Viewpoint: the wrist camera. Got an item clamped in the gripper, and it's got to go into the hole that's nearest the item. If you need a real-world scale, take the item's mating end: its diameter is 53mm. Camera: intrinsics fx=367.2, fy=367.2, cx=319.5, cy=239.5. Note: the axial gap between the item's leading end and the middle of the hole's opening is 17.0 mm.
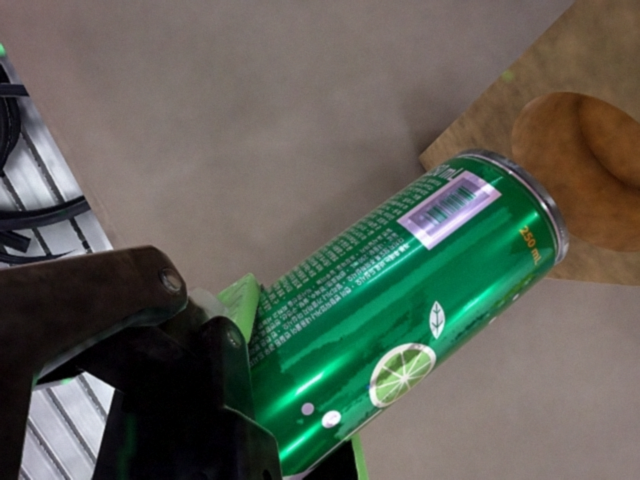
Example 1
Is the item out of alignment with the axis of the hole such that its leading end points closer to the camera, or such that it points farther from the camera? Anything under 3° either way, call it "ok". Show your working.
If it were straight, the item would be seen about 64° from end-on
It's seen about 59° from end-on
Its rear end leans 64 - 59 = 5° closer to the camera, so its leading end points farther from the camera
=> farther
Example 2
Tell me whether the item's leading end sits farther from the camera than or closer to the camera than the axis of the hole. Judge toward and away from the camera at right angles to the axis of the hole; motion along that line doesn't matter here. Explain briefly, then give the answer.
Leading end at (500, 209), hole at (579, 176)
Gap along the axis ≈ 17.0 mm
Pushed straight in, it lands at (540, 184)
Its miss has a component of 35.5 px farther from the camera
Scale that way ≈ 1.96 px/mm
Offset = 35.5 / 1.96 = 18.1 mm
=> farther
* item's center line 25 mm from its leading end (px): (447, 250)
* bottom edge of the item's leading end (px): (551, 265)
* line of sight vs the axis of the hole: 54°
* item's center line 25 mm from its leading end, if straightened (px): (442, 246)
